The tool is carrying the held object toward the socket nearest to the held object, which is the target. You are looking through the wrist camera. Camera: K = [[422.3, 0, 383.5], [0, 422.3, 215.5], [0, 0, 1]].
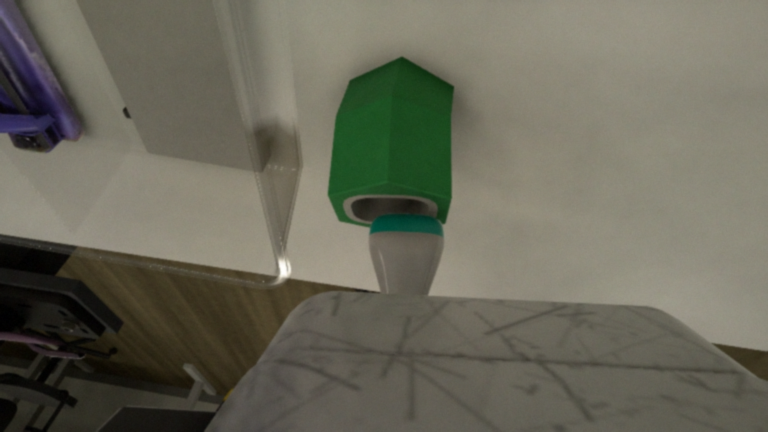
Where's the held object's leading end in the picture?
[407, 219]
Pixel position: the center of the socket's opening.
[390, 211]
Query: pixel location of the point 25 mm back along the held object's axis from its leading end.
[404, 286]
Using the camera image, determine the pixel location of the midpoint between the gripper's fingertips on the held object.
[401, 356]
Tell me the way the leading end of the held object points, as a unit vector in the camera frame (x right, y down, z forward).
[0.06, -0.93, 0.37]
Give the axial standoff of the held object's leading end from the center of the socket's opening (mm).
2.5 mm
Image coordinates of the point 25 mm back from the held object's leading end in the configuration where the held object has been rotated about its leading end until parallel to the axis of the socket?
[405, 287]
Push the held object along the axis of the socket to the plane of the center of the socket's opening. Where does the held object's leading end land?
[407, 213]
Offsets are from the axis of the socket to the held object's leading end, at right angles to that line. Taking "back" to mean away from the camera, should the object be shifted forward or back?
forward
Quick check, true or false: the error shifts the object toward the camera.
False
